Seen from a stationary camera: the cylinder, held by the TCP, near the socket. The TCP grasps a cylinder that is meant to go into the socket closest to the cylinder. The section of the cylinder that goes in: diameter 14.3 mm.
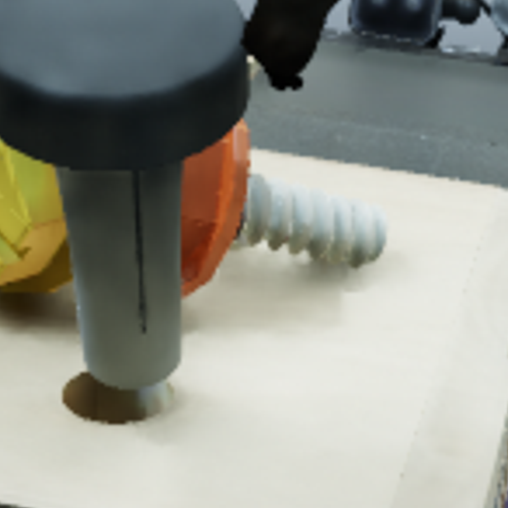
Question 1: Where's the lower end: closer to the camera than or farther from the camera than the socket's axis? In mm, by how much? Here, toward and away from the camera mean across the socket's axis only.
closer, 1.9 mm
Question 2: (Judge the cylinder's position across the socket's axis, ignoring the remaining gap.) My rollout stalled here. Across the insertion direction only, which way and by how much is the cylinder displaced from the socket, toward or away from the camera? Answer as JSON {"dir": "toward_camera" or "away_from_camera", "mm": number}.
{"dir": "toward_camera", "mm": 1.9}
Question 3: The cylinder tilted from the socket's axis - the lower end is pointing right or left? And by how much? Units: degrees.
right, 3°
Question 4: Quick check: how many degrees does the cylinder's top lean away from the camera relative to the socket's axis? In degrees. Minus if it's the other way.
-14
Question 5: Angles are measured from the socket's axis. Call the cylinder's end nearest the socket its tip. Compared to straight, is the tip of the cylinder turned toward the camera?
No
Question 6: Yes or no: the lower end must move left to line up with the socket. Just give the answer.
yes
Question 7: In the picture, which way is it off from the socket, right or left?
right
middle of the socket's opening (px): [118, 393]
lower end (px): [133, 355]
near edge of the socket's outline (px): [118, 424]
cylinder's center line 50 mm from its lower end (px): [111, 56]
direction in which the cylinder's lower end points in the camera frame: [-0.07, 0.71, 0.71]
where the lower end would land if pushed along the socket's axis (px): [133, 400]
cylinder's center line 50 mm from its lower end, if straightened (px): [129, 13]
